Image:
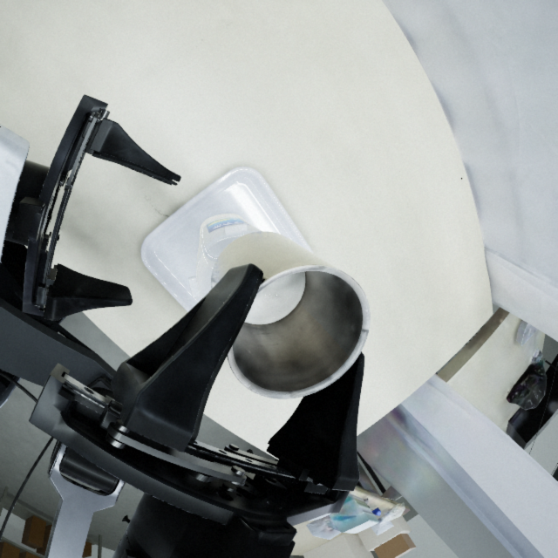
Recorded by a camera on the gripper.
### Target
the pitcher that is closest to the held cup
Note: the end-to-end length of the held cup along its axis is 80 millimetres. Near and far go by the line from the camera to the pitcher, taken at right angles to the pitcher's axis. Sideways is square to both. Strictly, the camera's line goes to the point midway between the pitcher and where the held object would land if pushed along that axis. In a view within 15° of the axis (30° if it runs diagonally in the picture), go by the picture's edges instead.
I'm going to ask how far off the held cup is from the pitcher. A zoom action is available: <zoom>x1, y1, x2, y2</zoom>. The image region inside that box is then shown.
<zoom>140, 140, 360, 360</zoom>
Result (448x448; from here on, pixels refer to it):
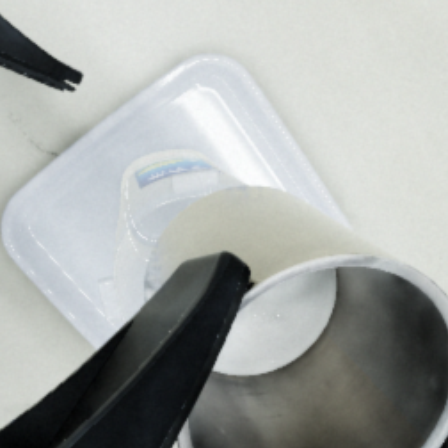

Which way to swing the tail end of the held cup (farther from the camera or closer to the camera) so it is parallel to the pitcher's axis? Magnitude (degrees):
0°

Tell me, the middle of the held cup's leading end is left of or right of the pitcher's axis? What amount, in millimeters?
right, 10 mm

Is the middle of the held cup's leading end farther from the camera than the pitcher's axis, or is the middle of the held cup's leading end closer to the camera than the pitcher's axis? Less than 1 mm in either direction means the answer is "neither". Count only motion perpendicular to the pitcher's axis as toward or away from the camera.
closer

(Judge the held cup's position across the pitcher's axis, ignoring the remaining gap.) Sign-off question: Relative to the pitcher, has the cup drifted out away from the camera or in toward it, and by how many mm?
In toward the camera, 7 mm
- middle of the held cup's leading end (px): (246, 286)
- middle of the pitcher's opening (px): (215, 287)
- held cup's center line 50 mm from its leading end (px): (292, 350)
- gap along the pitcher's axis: 29 mm
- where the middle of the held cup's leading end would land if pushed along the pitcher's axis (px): (229, 260)
